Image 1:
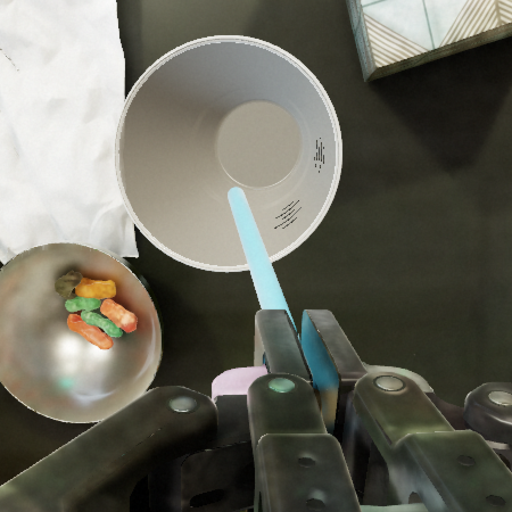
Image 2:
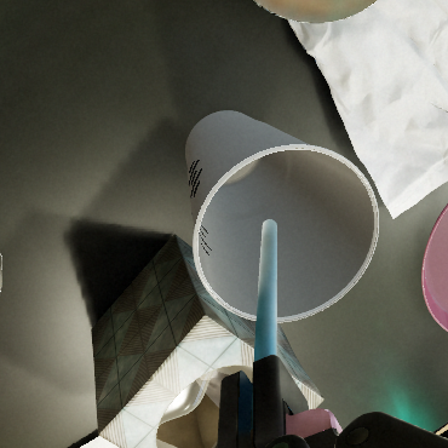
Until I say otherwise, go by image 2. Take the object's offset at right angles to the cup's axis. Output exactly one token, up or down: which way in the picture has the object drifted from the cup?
up

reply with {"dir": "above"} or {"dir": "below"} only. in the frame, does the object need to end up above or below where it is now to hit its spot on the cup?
{"dir": "below"}

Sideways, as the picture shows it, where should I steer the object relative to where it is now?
Further right

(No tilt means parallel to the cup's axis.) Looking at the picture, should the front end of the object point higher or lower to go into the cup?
higher

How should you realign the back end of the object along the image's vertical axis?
Tilt it down

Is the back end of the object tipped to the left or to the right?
left

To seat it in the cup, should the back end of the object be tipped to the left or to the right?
right

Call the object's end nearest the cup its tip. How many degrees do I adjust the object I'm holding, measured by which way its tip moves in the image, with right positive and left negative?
-15.6°
